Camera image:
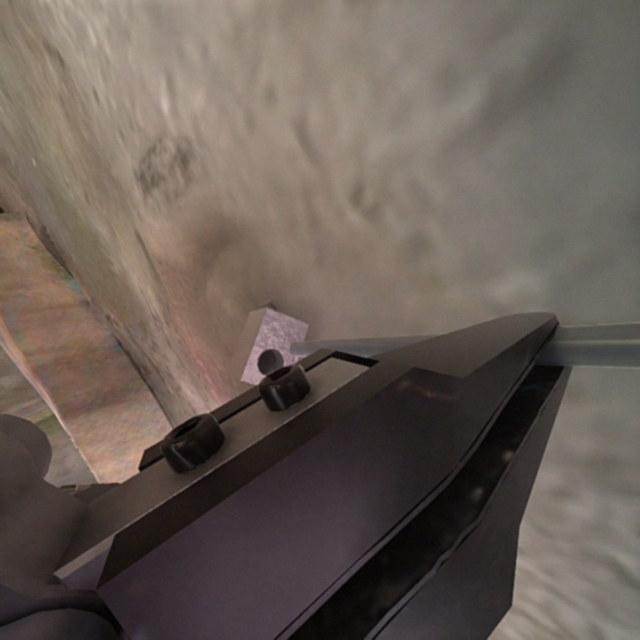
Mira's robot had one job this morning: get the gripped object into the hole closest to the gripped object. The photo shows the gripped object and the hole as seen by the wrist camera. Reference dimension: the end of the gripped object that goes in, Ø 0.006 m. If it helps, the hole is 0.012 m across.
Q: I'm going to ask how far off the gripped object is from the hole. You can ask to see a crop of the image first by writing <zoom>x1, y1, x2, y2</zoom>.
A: <zoom>230, 270, 360, 400</zoom>
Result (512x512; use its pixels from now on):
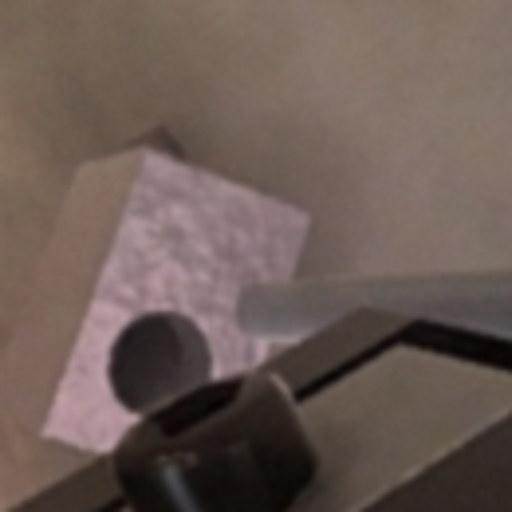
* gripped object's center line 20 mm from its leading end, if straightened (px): [342, 320]
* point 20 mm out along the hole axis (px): [222, 382]
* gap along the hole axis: 15.1 mm
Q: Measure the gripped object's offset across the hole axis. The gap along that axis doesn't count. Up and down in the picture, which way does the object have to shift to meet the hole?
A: Down
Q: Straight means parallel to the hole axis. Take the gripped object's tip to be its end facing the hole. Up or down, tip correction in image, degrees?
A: Up 3.8°
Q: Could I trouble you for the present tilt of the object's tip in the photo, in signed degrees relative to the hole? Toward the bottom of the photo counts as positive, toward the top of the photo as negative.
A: +3.8°
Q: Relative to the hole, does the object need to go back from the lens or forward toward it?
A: Forward toward the lens, 3.8 mm.
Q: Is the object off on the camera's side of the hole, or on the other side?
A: the other side
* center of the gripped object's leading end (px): [256, 311]
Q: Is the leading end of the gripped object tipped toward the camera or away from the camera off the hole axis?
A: toward
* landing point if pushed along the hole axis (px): [207, 305]
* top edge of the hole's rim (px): [172, 311]
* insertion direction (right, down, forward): [-0.44, 0.05, 0.90]
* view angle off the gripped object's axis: 28.0°
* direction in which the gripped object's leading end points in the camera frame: [-0.54, 0.09, 0.84]
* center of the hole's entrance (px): [160, 365]
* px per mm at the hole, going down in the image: 9.3
